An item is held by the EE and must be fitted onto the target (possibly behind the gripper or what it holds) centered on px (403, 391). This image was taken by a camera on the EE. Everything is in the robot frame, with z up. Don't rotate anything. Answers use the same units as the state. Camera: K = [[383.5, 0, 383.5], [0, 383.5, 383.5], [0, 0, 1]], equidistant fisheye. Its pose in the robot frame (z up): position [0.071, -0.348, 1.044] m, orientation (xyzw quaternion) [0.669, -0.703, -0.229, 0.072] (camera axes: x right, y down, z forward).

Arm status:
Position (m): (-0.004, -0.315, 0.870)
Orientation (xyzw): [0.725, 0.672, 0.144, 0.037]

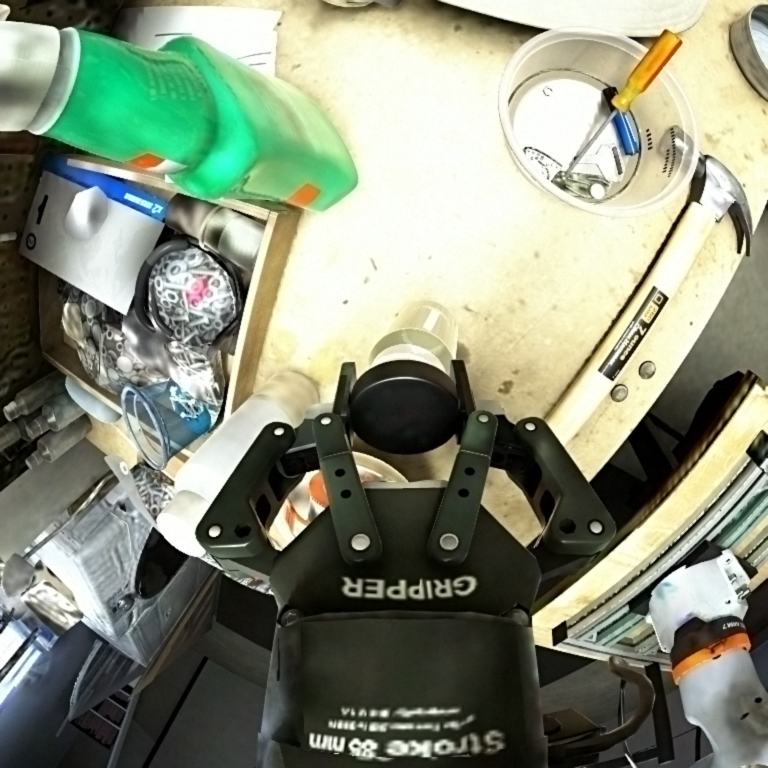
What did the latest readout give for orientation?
[0.725, 0.672, 0.144, 0.037]
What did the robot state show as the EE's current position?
(-0.004, -0.315, 0.870)
